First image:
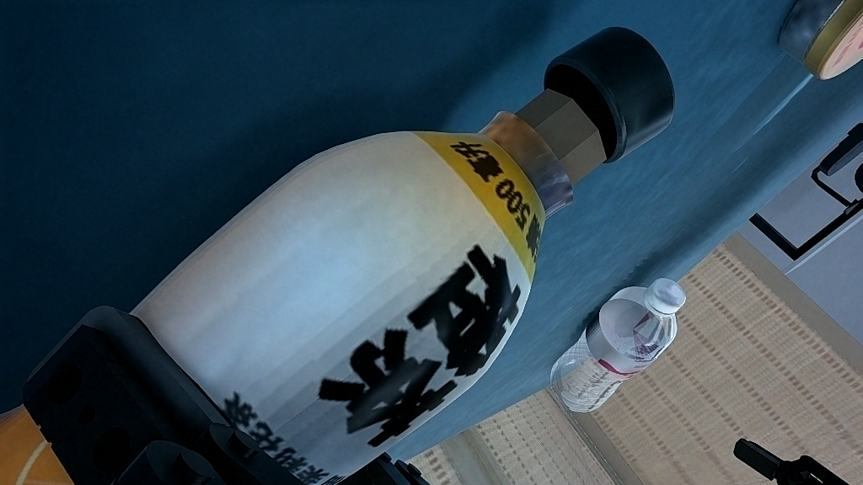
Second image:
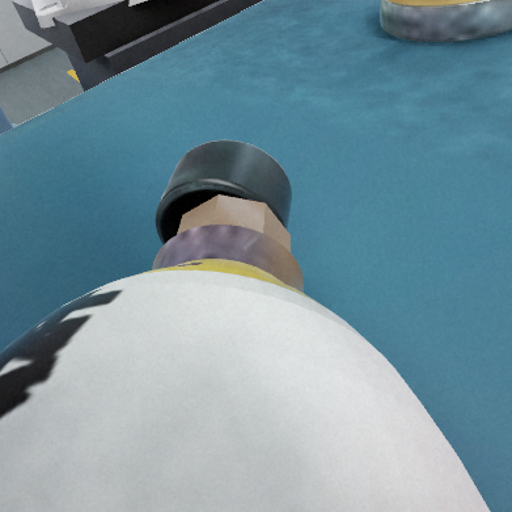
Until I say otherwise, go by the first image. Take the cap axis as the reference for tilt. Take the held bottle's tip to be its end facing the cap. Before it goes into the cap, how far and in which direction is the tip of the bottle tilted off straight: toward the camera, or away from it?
4° toward the camera

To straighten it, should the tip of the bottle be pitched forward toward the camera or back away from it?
The tip should be pitched back away from the camera.

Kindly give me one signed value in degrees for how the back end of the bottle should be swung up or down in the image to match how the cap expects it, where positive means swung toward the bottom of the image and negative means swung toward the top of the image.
-6°

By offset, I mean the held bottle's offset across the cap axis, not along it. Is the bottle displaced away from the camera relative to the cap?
Yes

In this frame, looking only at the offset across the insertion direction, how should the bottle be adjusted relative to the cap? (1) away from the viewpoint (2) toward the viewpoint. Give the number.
2

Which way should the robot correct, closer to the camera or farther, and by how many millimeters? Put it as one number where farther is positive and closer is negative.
-3 mm

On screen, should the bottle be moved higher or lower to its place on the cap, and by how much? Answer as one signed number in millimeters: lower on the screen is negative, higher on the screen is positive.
+2 mm

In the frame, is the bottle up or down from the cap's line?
It's down from the line in the frame.

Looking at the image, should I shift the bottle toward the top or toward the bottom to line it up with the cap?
Shift it toward the top of the image.
